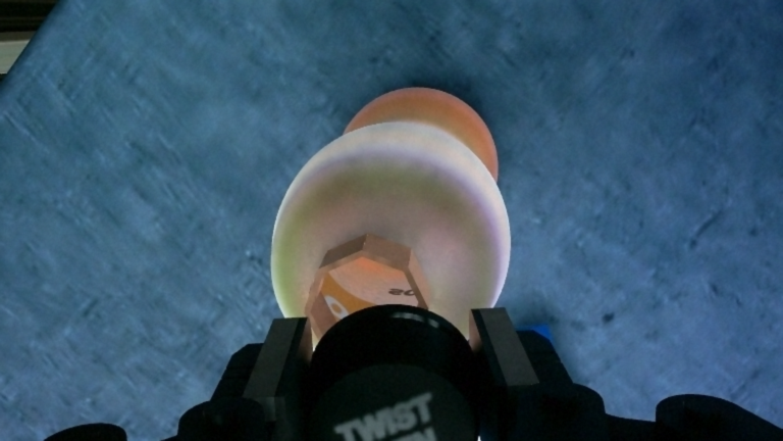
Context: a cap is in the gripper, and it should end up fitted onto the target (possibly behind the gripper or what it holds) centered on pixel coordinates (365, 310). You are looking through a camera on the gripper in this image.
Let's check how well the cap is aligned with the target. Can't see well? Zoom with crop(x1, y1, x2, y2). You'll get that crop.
crop(280, 61, 660, 441)
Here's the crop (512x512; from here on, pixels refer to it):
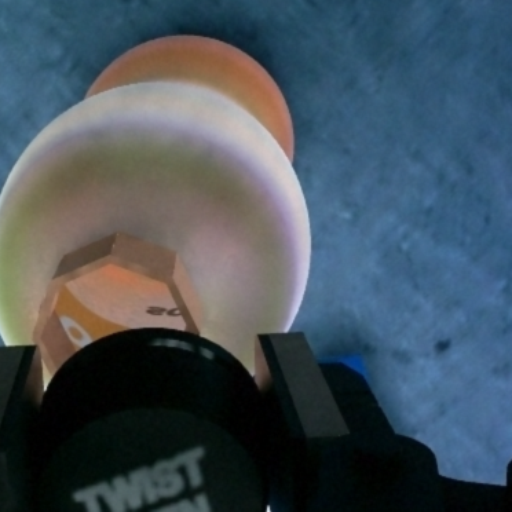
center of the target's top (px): [115, 336]
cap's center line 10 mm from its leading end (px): [153, 469]
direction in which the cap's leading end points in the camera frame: [-0.01, -0.40, 0.92]
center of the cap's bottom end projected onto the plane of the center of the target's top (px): [160, 372]

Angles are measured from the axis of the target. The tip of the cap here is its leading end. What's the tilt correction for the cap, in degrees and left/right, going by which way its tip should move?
7° right

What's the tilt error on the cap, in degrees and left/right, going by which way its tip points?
7° left

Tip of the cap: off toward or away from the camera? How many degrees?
Toward, 8°

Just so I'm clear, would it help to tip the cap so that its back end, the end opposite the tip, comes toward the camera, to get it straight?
Yes

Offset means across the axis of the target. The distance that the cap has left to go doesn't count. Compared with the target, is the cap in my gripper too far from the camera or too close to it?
It's too far from the camera.

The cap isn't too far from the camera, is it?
Yes, it is.
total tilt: 10 deg
